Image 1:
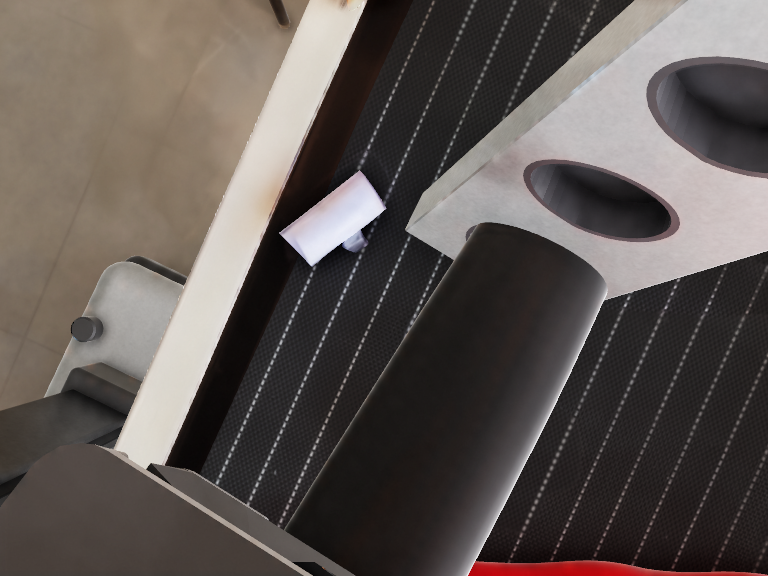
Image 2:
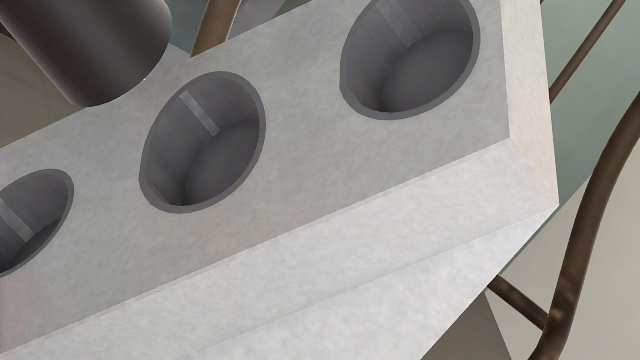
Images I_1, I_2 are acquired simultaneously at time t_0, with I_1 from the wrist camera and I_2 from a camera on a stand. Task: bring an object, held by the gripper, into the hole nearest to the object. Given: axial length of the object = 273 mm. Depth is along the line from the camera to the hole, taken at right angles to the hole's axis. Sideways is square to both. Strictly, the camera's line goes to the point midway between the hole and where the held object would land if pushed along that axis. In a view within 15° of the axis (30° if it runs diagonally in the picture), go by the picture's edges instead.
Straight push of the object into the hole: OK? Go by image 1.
Not yet. Swing the object's rear end 7° right, pivoting on its leading end. Shift the object 10.3 mm right and 1.4 mm to the near side. Then push it straight in.
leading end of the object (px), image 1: (540, 259)
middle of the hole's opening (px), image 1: (597, 202)
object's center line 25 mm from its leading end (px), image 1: (504, 325)
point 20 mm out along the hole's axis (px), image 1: (579, 253)
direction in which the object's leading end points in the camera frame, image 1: [0.52, -0.79, 0.33]
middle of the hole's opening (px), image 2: (202, 139)
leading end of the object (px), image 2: (121, 52)
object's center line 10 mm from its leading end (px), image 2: (94, 20)
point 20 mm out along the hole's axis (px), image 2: (153, 81)
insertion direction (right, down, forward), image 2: [0.52, 0.64, 0.57]
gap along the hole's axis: 25.5 mm
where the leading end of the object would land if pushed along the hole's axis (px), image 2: (184, 125)
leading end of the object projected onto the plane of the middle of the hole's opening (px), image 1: (565, 195)
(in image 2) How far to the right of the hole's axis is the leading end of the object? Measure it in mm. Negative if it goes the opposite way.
-1.2
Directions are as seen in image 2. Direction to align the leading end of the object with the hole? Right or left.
right
